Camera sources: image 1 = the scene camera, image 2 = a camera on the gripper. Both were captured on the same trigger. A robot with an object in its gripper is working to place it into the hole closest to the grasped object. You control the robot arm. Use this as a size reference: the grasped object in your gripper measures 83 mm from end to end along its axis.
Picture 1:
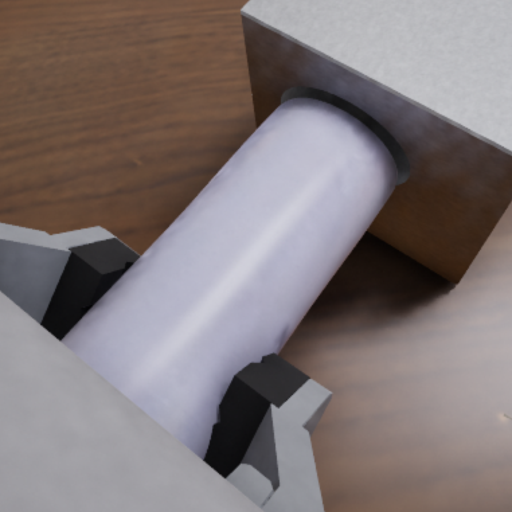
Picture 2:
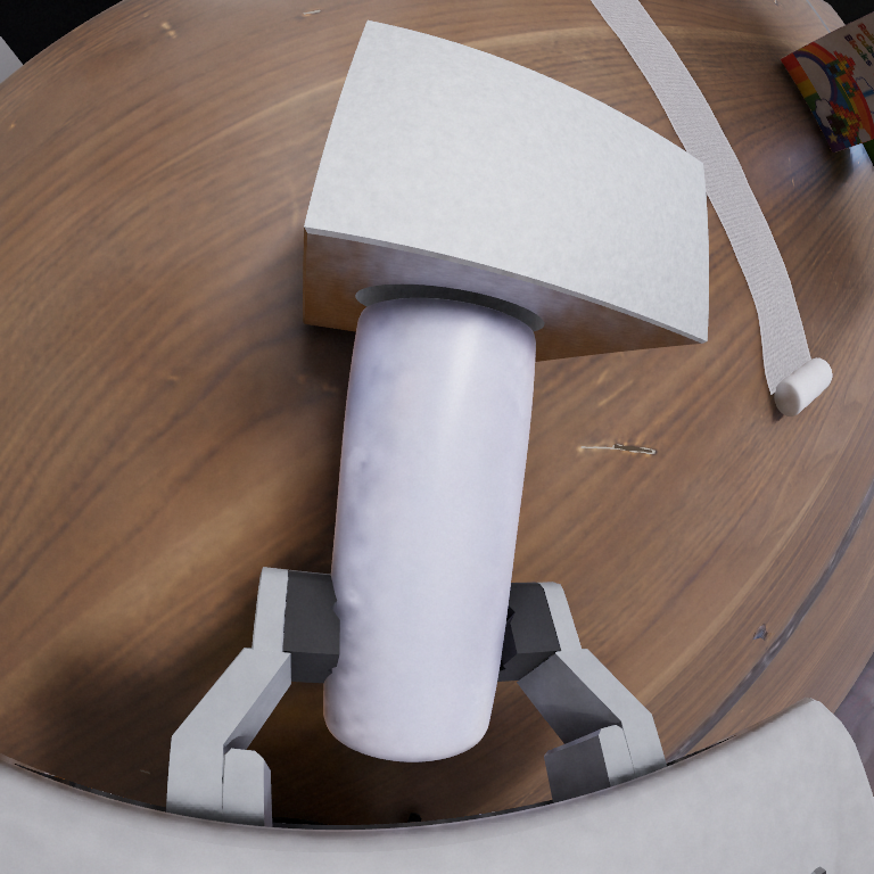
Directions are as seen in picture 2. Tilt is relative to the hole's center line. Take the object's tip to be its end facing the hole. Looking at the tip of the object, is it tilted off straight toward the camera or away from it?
Away
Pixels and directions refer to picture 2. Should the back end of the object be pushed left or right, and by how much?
Left, 2°
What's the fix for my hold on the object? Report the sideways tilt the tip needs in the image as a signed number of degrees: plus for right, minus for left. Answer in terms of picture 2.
2°
